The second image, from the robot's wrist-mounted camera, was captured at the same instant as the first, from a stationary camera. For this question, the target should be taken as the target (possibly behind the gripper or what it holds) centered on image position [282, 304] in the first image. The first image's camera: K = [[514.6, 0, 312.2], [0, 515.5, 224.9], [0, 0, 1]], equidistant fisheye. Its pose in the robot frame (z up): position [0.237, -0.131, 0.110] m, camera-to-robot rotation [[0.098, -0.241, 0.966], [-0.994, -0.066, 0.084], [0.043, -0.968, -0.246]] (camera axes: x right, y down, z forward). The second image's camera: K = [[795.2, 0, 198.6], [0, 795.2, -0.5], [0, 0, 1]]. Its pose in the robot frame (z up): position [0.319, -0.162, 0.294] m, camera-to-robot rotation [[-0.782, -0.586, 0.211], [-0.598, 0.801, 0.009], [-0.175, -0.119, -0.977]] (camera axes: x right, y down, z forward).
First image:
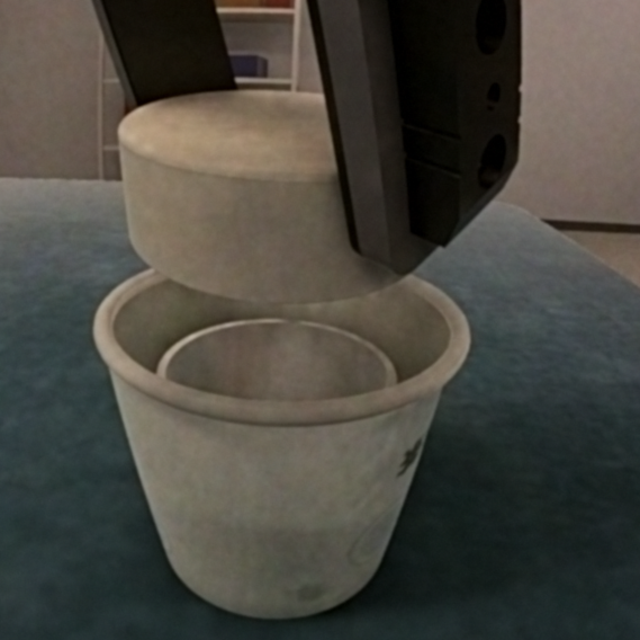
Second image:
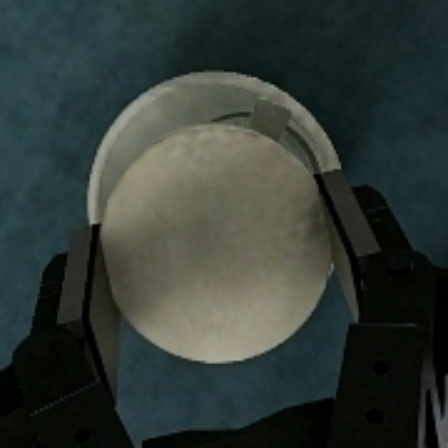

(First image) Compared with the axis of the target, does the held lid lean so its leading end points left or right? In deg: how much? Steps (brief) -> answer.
Leading end at (279, 222)
10 mm back along its center line: (281, 169)
If it were straight, that would be at (281, 167)
The difference has a component of 1.1 px right
At about 5.78 px/mm, that's 1.1 / 5.78 = 0.2 mm
Its rear end leans asin(0.2 / 10) = 1° that way, so its leading end points left
So: left, 1 deg
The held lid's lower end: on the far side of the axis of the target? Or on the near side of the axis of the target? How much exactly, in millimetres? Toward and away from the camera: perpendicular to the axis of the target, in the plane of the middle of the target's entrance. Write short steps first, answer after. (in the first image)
Leading end at (279, 222), target at (282, 304)
Gap along the axis ≈ 17.6 mm
Pushed straight in, it lands at (277, 313)
Its miss has a component of 9.2 px to the near side
Scale that way ≈ 2.07 px/mm
Offset = 9.2 / 2.07 = 4.4 mm
So: near side, 4.4 mm
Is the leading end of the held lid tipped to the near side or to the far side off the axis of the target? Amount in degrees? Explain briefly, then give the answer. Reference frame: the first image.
Leading end at (279, 222)
10 mm back along its center line: (281, 169)
If it were straight, that would be at (281, 167)
The difference has a component of 1.5 px to the near side
At about 0.81 px/mm, that's 1.5 / 0.81 = 1.9 mm
Its rear end leans asin(1.9 / 10) = 11° that way, so its leading end points to the far side
So: far side, 11 deg
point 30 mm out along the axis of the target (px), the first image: (287, 151)
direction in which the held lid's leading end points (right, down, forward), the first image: [-0.07, 0.91, 0.41]
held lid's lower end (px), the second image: (215, 225)
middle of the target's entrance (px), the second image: (212, 203)
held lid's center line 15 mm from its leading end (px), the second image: (216, 240)
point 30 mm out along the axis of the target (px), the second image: (193, 220)
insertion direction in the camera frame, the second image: [0.17, 0.12, 0.98]
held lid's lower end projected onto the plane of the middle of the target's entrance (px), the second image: (225, 215)
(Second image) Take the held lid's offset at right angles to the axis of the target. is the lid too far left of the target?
no
